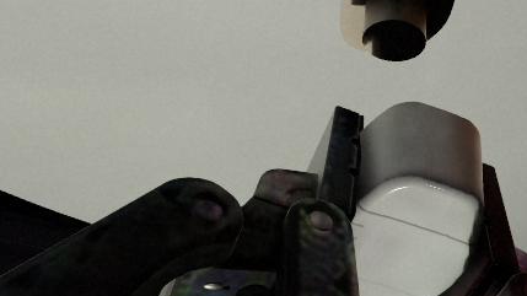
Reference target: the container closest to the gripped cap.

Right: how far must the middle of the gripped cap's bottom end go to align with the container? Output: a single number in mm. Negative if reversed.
-4
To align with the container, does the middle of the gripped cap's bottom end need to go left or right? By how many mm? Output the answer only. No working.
Left, 4 mm
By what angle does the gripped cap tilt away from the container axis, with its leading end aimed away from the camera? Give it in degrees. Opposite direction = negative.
19
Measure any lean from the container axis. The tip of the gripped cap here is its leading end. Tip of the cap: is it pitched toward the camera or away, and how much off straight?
Away, 19°
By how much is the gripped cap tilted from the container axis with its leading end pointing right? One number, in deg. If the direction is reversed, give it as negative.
1
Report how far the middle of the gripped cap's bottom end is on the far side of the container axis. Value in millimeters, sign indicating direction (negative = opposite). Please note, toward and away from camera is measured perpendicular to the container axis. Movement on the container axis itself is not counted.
0
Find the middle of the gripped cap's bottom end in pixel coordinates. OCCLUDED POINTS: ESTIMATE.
[403, 177]
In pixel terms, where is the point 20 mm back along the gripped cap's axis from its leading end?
[399, 245]
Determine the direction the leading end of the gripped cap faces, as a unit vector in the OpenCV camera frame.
[0.07, -0.60, 0.80]
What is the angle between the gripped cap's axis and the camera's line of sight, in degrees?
45 degrees
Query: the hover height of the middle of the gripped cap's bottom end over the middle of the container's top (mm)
42 mm
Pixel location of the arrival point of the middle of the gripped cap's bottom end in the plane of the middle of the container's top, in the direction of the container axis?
[408, 41]
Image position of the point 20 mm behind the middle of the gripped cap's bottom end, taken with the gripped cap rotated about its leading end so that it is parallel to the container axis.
[400, 260]
